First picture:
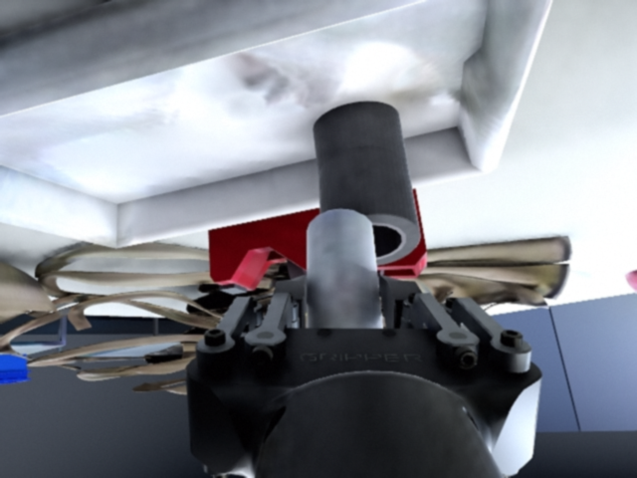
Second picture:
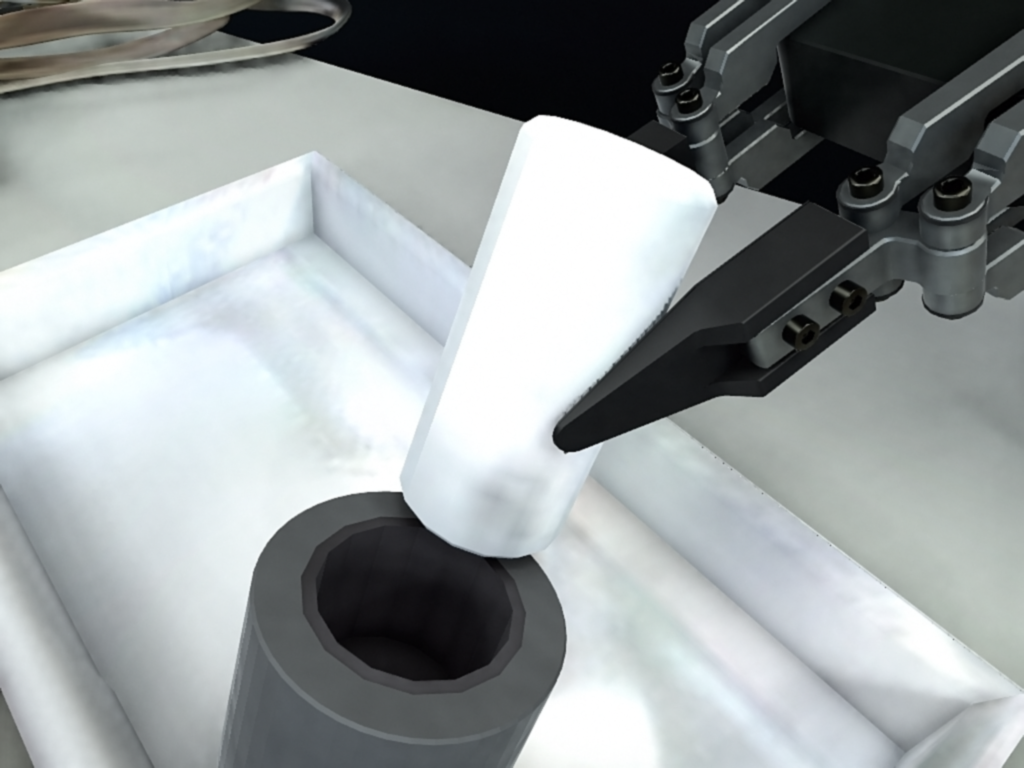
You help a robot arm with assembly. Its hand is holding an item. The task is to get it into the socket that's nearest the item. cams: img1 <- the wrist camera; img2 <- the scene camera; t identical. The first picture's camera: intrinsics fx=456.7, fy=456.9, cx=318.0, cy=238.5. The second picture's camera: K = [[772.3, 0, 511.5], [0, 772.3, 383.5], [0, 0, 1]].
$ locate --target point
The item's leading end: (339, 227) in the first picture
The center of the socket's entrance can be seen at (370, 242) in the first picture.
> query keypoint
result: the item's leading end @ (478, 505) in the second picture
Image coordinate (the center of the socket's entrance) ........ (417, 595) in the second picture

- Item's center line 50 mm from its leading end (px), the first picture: (343, 309)
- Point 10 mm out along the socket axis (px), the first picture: (372, 257)
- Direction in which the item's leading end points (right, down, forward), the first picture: [-0.01, -0.81, 0.58]
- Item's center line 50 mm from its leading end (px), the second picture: (564, 298)
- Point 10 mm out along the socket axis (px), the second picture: (430, 556)
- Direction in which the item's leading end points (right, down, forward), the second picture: [-0.33, 0.83, 0.44]
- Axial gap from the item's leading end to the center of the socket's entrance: 2.4 mm
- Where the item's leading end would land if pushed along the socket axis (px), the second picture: (475, 513)
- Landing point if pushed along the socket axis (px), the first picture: (339, 223)
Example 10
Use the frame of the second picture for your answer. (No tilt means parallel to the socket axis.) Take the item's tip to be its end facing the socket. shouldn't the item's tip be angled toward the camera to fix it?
no
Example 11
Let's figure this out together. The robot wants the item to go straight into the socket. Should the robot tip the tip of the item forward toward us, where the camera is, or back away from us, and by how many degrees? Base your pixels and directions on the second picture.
Back away from us, 3 degrees.
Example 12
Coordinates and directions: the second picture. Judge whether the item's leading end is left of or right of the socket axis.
Right
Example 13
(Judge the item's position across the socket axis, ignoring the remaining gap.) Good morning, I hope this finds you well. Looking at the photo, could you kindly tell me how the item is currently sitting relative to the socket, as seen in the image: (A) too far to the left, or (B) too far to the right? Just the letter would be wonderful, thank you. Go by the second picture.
B
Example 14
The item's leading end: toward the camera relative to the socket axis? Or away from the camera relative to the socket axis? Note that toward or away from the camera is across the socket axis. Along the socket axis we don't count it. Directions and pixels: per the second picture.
Away
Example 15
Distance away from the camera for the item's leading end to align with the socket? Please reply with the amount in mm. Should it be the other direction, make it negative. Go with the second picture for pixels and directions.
-27.9
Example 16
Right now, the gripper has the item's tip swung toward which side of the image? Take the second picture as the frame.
Left
